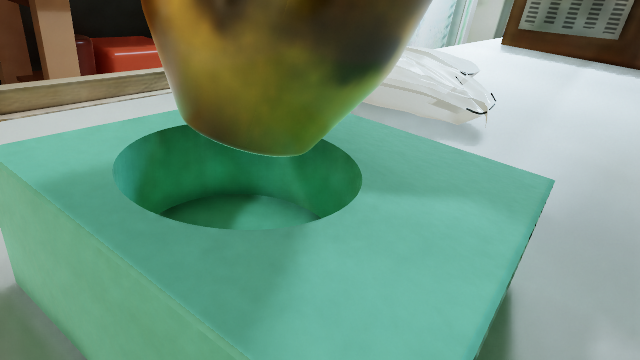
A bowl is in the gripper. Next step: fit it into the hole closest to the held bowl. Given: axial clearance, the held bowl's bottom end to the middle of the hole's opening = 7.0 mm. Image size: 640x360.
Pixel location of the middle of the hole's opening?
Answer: (245, 161)
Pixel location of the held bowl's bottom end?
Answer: (246, 131)
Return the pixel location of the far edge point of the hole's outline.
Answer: (246, 121)
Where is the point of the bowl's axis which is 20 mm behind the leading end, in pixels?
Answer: (265, 62)
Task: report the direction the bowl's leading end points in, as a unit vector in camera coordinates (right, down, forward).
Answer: [-0.31, 0.88, 0.35]
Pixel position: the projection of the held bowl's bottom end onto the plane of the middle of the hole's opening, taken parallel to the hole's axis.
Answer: (245, 154)
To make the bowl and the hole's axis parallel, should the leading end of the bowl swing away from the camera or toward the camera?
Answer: away
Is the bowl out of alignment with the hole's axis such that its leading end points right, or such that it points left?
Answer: left
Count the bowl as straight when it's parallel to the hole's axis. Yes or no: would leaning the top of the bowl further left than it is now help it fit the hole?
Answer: yes
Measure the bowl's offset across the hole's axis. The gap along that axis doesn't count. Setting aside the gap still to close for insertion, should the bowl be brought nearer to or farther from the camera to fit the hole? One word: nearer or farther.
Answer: nearer
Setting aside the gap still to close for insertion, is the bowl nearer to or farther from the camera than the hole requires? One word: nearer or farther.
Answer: farther
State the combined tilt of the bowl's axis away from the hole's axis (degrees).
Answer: 12 deg
